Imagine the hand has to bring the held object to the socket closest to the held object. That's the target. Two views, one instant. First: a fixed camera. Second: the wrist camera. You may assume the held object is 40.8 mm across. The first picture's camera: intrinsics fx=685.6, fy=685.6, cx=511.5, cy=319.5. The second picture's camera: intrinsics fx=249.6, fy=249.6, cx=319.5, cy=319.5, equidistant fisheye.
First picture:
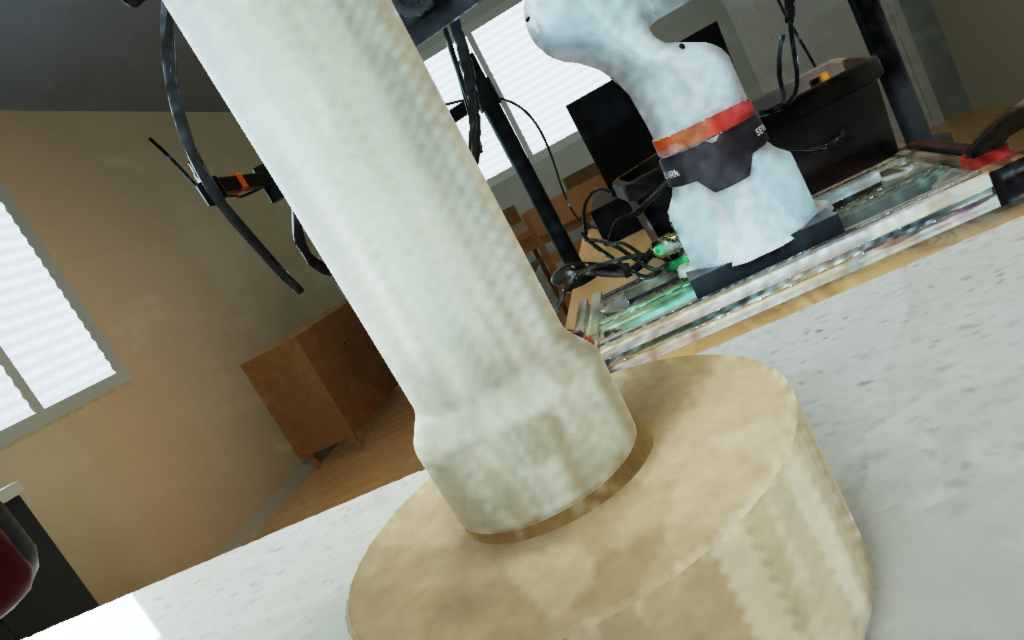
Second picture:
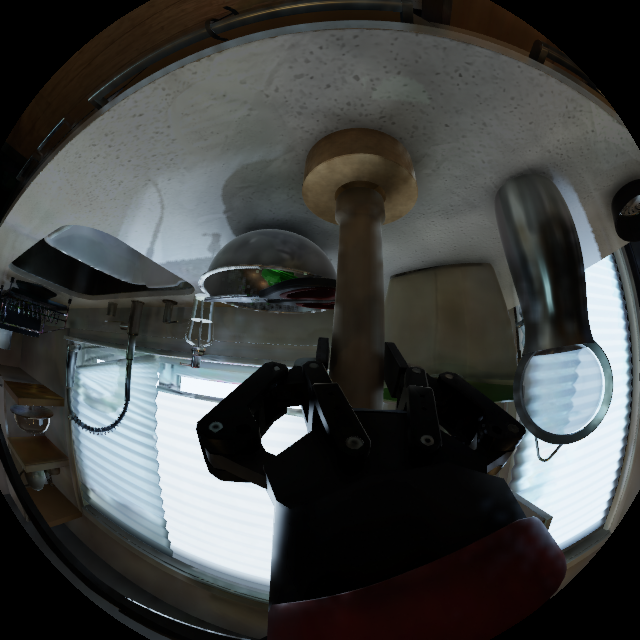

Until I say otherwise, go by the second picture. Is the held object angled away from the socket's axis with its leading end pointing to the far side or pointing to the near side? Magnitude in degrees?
far side, 1°
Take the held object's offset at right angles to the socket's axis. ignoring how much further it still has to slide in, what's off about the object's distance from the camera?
it's too far
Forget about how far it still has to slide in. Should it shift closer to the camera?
Yes
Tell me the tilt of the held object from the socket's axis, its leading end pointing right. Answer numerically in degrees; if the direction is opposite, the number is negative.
+1
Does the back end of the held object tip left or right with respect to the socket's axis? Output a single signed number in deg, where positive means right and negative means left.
-1
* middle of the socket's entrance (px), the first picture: (556, 475)
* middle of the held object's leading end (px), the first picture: (548, 474)
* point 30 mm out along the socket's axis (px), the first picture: (486, 348)
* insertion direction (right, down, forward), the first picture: [0.47, 0.87, 0.18]
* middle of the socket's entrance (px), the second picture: (360, 197)
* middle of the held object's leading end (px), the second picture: (359, 201)
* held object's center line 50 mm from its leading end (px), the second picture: (360, 252)
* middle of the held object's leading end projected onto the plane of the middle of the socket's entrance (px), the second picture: (359, 199)
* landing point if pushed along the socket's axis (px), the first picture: (553, 482)
